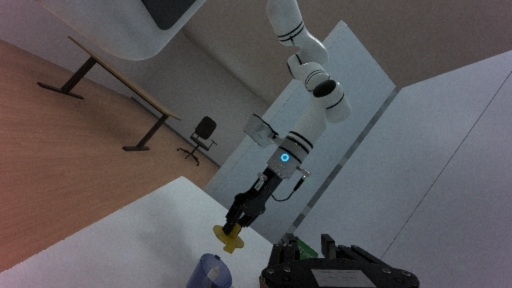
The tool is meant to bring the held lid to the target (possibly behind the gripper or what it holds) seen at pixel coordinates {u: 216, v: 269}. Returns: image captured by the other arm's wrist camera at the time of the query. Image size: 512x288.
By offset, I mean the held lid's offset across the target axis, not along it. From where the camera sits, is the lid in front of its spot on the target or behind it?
behind

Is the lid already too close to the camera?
No

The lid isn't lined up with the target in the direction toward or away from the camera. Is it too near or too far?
Too far

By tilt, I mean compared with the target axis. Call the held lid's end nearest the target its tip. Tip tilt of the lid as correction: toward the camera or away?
As correction, the tip should be tilted 4.2° away from the camera.

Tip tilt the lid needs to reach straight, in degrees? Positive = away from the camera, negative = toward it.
+4.2°

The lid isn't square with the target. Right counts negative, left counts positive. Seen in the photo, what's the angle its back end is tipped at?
9.3°

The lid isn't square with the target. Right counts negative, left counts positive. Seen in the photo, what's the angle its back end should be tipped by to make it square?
-9.3°

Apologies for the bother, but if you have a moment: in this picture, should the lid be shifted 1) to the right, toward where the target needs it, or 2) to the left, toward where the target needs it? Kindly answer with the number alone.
1

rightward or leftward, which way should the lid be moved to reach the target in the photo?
rightward
